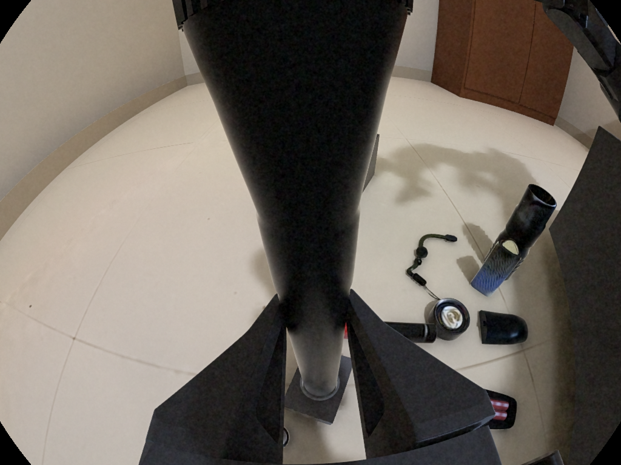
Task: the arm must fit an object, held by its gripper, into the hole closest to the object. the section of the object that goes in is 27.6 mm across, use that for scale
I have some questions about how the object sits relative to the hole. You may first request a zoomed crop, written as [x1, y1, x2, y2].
[300, 320, 400, 420]
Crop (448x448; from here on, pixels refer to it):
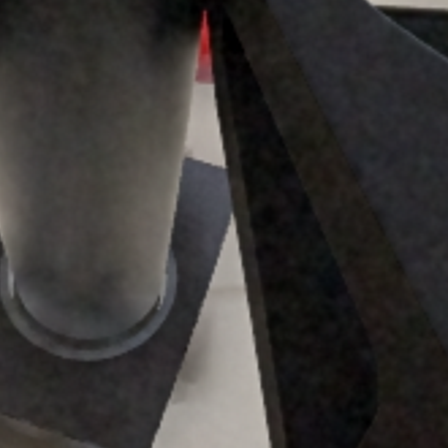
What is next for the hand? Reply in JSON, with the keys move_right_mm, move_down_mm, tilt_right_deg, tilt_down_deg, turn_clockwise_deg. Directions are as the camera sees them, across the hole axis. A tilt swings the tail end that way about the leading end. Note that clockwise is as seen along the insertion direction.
{"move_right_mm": -0.2, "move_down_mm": 0.3, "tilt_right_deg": 2, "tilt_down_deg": 3, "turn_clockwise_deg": 0}
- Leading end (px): [89, 270]
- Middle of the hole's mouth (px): [87, 276]
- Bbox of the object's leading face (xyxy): [14, 203, 164, 339]
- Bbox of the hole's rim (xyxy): [8, 204, 166, 350]
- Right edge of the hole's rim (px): [166, 274]
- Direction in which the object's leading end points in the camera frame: [0.05, 0.75, 0.66]
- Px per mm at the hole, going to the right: 5.3
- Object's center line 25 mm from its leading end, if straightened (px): [92, 239]
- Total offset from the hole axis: 0.4 mm
